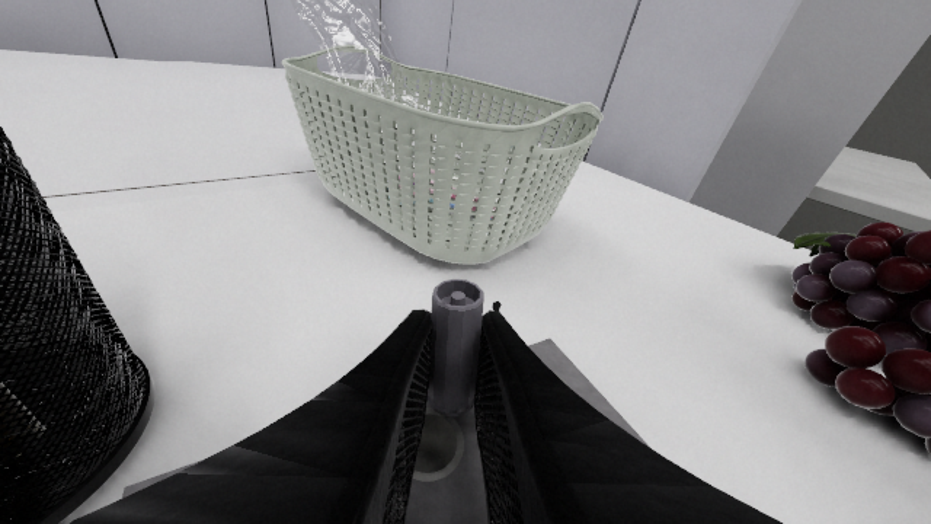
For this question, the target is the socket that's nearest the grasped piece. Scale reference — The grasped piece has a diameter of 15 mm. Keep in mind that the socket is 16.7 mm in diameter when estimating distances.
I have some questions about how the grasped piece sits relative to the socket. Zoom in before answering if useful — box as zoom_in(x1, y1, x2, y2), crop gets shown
zoom_in(300, 254, 570, 524)
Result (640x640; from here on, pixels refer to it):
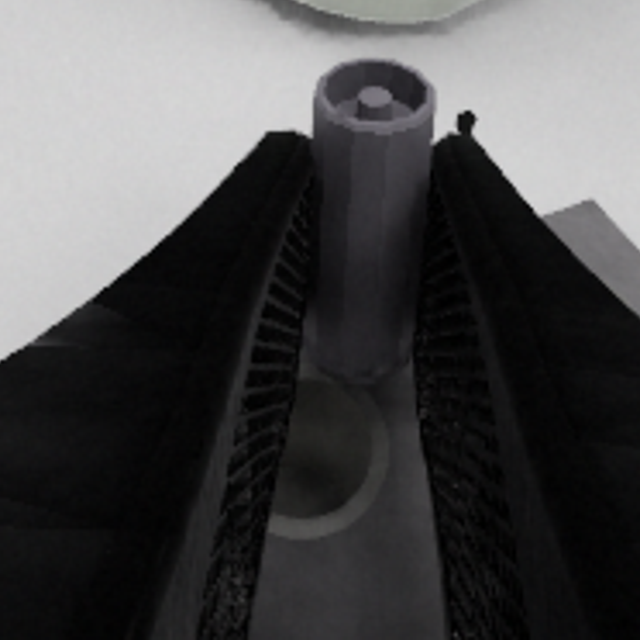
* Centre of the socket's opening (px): [303, 443]
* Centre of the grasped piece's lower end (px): [359, 330]
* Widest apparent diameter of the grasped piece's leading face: 121 px
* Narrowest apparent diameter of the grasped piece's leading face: 102 px
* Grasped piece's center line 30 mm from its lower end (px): [372, 140]
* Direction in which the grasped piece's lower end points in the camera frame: [-0.06, 0.86, 0.50]
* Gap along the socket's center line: 9 mm
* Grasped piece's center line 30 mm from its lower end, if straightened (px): [396, 154]
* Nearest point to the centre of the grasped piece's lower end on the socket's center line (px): [311, 399]

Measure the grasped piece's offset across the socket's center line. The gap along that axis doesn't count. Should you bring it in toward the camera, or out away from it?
In toward the camera

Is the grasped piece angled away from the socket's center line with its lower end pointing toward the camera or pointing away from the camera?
Toward

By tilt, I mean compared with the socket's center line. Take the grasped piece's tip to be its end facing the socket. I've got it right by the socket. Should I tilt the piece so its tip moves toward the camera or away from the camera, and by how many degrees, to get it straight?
Tip away from the camera, 3°

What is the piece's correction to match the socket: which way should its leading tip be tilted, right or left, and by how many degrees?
Left, 5 degrees

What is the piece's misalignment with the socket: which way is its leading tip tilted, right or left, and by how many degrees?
Right, 5 degrees

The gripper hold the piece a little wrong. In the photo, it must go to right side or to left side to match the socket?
Left side

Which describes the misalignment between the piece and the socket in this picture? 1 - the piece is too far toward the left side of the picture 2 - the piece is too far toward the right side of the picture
2
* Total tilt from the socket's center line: 6 degrees
